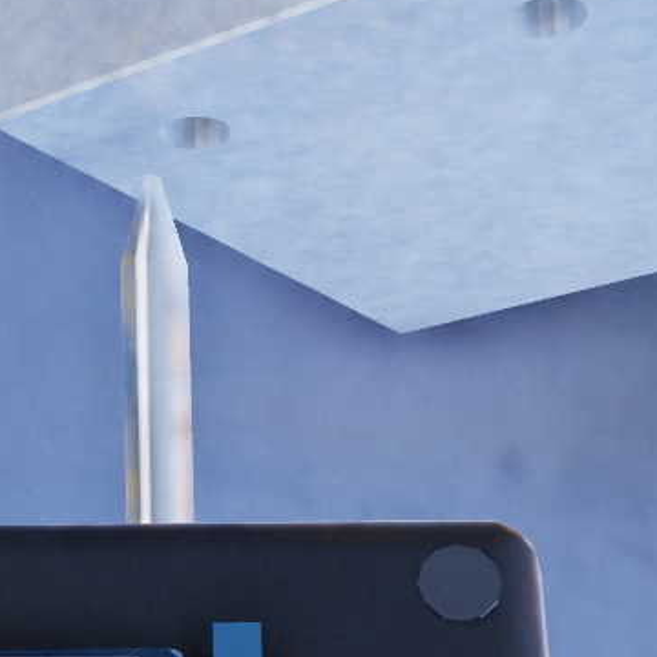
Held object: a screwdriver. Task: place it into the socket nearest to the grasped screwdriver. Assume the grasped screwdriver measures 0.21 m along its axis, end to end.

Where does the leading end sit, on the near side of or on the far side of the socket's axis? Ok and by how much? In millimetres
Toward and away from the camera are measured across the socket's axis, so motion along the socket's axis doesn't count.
3.4 mm to the near side
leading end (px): (151, 177)
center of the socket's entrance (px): (194, 133)
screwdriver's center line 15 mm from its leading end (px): (155, 343)
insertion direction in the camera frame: [-0.05, -1.00, 0.08]
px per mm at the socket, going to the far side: 4.7
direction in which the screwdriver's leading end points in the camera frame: [-0.02, -1.00, 0.04]

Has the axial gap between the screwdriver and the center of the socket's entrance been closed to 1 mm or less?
no
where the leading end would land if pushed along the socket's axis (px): (149, 117)
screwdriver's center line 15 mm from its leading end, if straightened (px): (159, 341)
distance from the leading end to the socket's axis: 5.3 mm
